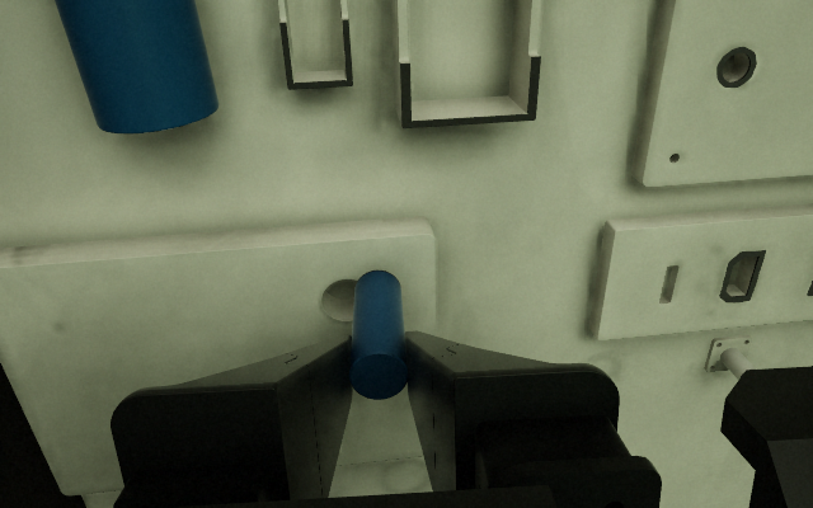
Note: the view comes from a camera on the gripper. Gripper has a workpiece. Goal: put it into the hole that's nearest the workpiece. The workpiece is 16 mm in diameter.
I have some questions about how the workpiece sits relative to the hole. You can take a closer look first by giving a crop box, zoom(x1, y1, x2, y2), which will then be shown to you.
zoom(250, 240, 440, 430)
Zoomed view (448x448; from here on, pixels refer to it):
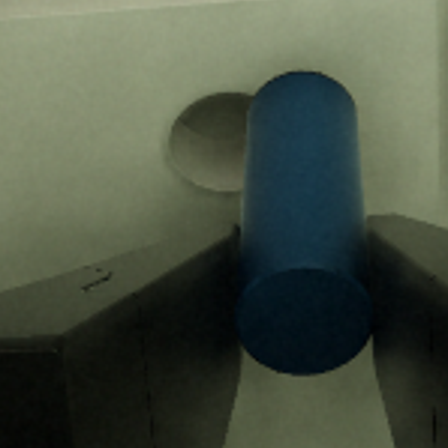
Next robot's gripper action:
Tilt the workpiece's rear end 4° to the right and 5° away from the viewer, pivoting on its leading end. Move the workpiece 11 mm to the left and 4 mm away from the viewer. Then guide it straight in.
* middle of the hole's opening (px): [229, 142]
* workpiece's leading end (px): [302, 117]
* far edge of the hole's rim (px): [234, 190]
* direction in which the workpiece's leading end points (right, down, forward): [-0.05, -0.42, 0.91]
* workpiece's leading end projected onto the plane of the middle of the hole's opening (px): [301, 113]
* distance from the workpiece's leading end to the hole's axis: 12 mm
